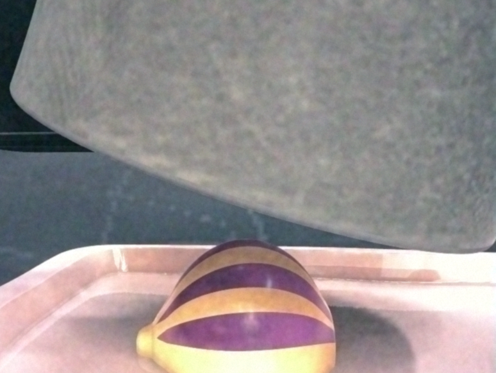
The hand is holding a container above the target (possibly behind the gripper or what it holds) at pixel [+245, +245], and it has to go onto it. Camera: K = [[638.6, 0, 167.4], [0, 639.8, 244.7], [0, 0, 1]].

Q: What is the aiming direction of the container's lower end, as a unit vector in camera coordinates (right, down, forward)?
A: [-0.29, 0.90, 0.32]

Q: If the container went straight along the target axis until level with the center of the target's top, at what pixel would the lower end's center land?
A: (248, 235)

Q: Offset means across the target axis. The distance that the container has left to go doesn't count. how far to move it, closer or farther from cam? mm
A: closer, 11 mm

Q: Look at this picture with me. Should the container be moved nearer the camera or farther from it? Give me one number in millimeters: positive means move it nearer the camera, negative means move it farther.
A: +11 mm

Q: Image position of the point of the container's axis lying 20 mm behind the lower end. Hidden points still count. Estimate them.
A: (274, 79)

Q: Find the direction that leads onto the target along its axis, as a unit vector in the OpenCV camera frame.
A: [0.03, 0.97, 0.26]

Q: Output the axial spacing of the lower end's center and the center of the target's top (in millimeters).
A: 22 mm

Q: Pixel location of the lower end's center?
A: (248, 155)

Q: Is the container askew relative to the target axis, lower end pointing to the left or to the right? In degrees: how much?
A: Left, 18.7°

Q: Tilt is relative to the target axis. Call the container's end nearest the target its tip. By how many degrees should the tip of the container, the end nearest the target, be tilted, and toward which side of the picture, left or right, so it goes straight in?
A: 18.7° to the right

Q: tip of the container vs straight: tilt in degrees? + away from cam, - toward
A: +1.9°

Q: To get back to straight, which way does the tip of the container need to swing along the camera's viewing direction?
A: Toward the camera
